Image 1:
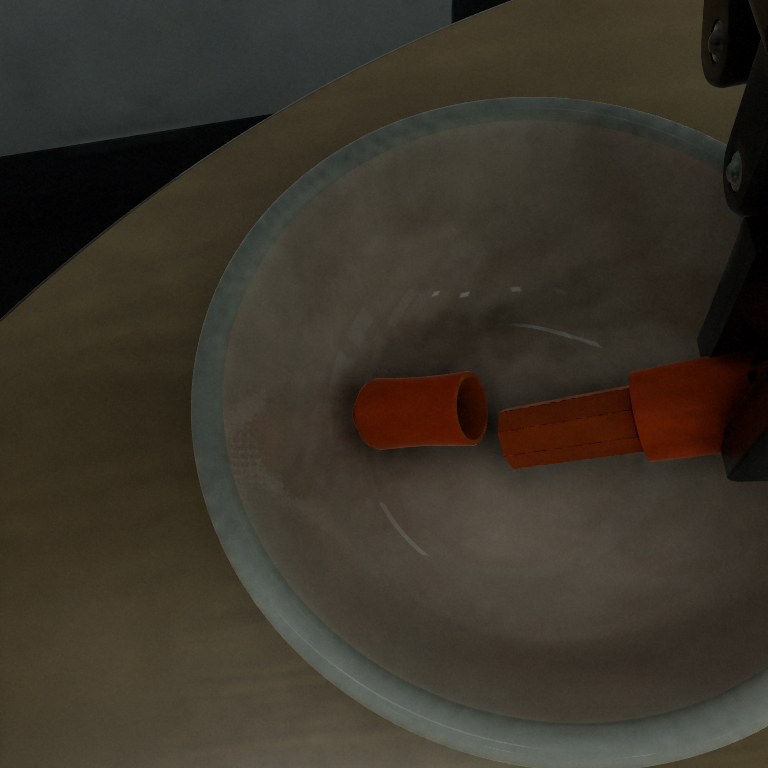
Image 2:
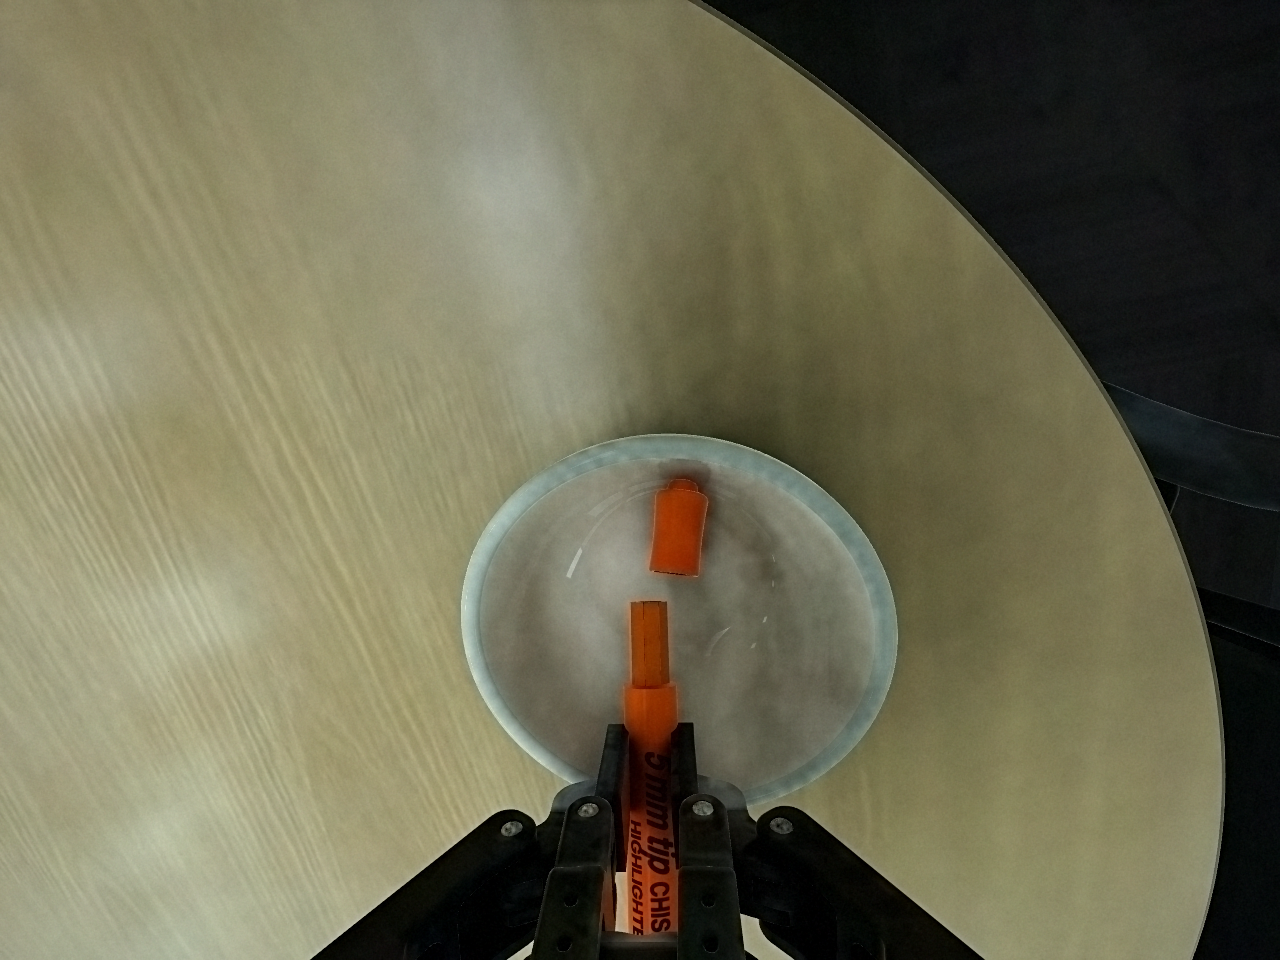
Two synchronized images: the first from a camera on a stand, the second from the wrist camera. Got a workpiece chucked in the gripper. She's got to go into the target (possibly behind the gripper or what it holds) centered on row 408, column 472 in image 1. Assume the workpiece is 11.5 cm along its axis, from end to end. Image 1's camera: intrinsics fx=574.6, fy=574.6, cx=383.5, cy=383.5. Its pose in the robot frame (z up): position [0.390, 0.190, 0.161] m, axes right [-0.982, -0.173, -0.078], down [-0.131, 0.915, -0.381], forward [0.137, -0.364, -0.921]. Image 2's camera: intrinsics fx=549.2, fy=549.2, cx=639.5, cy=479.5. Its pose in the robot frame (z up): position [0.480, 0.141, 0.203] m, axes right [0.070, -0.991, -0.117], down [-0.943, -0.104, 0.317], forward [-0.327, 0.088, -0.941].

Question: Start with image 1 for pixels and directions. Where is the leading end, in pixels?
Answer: x=509, y=438

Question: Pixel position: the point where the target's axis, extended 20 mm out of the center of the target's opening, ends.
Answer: x=555, y=403

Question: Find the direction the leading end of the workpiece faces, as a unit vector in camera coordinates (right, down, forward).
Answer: [-0.83, 0.20, 0.51]

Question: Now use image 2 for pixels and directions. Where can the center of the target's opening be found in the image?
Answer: x=673, y=573

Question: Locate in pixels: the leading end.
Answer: x=647, y=601

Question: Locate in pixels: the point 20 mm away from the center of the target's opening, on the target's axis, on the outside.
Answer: x=667, y=632

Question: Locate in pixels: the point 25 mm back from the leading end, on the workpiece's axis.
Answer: x=649, y=677

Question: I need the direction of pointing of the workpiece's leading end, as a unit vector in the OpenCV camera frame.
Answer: [-0.03, -0.98, 0.19]

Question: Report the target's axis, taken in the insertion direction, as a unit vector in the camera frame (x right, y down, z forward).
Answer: [0.12, -0.97, 0.19]

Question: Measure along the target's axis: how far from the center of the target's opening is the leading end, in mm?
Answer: 11 mm

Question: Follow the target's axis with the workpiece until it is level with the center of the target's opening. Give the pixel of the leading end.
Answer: x=651, y=570

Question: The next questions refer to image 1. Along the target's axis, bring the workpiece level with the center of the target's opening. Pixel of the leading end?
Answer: x=466, y=439

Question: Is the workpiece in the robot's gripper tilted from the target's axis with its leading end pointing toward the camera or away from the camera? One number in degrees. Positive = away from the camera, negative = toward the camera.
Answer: -4

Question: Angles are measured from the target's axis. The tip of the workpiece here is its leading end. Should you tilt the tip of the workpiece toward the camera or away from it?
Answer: away

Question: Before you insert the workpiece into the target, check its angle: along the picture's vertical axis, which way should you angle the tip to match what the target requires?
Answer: Up

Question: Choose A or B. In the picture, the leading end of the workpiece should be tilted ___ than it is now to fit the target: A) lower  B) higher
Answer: B

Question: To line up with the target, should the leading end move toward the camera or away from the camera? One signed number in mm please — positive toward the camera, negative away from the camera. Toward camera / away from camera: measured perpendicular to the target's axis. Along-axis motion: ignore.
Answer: -3

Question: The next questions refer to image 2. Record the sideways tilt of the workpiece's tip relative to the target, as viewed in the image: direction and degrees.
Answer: Left, 8°

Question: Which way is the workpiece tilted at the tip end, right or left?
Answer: Left
